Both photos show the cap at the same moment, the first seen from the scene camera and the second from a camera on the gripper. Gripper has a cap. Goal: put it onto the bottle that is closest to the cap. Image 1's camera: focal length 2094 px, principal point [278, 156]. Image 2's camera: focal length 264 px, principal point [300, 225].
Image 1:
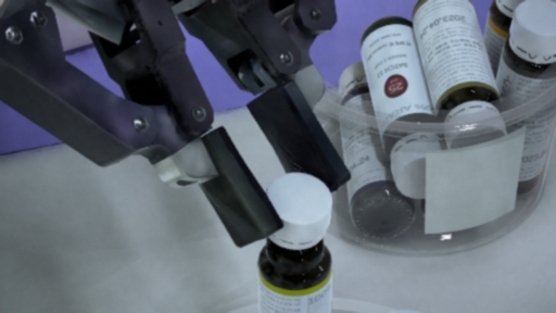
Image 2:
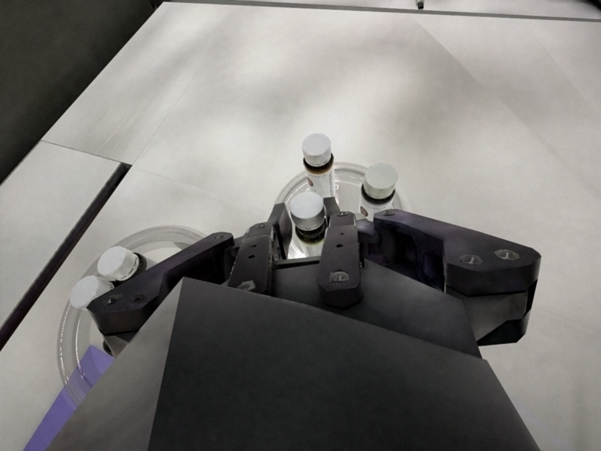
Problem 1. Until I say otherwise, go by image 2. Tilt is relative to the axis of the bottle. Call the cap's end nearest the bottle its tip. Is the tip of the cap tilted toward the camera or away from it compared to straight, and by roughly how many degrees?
Toward the camera, 10.3°
